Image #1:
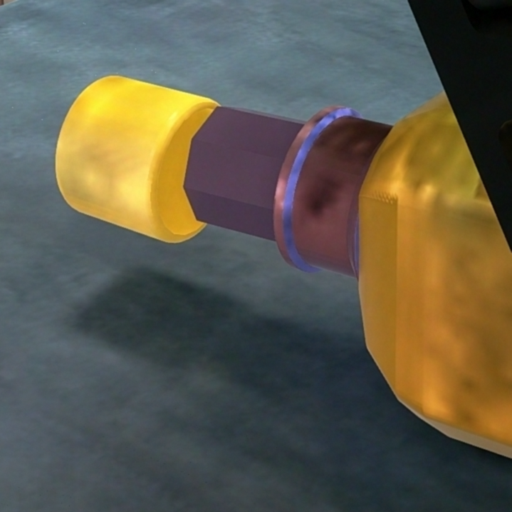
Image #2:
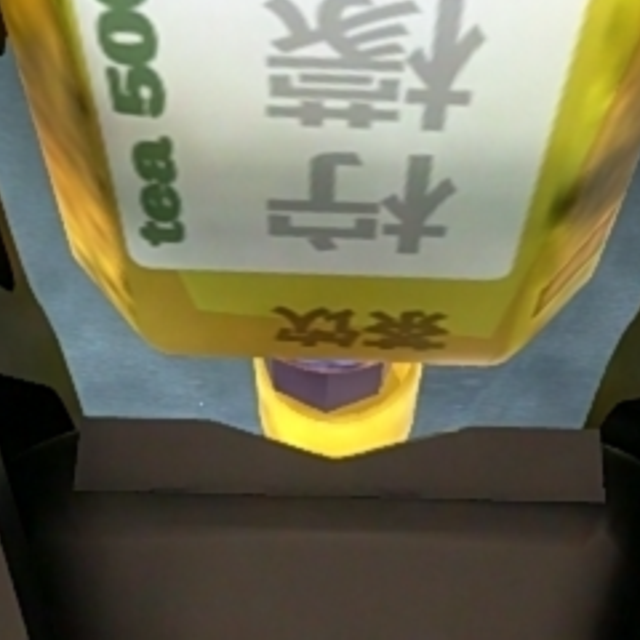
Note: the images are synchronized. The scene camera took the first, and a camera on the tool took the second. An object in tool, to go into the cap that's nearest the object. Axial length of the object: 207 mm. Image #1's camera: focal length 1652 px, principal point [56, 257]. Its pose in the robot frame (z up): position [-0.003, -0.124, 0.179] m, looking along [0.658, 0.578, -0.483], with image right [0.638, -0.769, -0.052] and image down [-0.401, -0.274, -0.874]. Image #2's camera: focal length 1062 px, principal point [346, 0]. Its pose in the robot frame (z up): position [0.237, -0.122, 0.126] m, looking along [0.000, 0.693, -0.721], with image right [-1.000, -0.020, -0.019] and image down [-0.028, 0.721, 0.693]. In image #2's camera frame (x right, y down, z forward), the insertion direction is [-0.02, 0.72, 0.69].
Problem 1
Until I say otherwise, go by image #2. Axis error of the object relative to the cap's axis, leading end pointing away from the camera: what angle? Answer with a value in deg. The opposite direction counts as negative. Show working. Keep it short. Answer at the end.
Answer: If it were straight, the object would be seen about 28° from end-on
It's seen about 26° from end-on
Its rear end leans 28 - 26 = 2° towards the camera, so its leading end points away from the camera
So: 2
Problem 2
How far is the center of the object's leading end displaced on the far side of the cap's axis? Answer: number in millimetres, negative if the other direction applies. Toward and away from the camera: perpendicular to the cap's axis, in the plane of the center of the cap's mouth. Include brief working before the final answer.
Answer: Image #2: leading end at [328, 342], cap at [338, 342]
Image #1: leading end at [219, 163], cap at [195, 172]
Let g be the gap along the axis, d the offset away from image #2's camera, and s the offset to the right in image #2
s ≈ -1.8 mm
In image #2 it looks 0.0 mm out along the axis: 0.47 g + 0.88 d + 0.01 s = 0.0
In image #1 it looks 4.0 mm out along the axis: 0.85 g + 0.27 d - 0.45 s = 4.0
Solving: g = 4.5 mm, d = -2.4 mm
So: -2.4
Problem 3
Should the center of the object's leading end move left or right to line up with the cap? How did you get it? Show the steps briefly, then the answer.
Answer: Leading end at [328, 342], cap at [338, 342]
Gap along the axis ≈ 4.5 mm
Pushed straight in, it lands at [328, 355]
Its miss has a component of 10.5 px left
Scale that way ≈ 5.78 px/mm
Offset = 10.5 / 5.78 = 1.8 mm
So: Right
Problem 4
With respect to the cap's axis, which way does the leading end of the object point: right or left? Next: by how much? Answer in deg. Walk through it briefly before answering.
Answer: Leading end at [328, 342]
50 mm back along its center line: [336, 172]
If it were straight, that would be at [331, 160]
The difference has a component of 5.2 px right
At about 7.35 px/mm, that's 5.2 / 7.35 = 0.7 mm
Its rear end leans asin(0.7 / 50) = 1° that way, so its leading end points left
So: Left, 1 degree
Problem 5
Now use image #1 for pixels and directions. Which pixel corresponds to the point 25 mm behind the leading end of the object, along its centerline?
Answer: [328, 191]
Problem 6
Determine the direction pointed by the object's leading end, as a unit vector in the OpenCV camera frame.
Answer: [-0.76, -0.24, 0.61]
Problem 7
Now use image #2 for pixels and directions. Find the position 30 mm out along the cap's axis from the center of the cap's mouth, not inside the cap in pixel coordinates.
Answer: [341, 246]
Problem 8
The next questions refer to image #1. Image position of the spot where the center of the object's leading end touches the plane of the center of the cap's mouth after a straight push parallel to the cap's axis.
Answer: [200, 158]
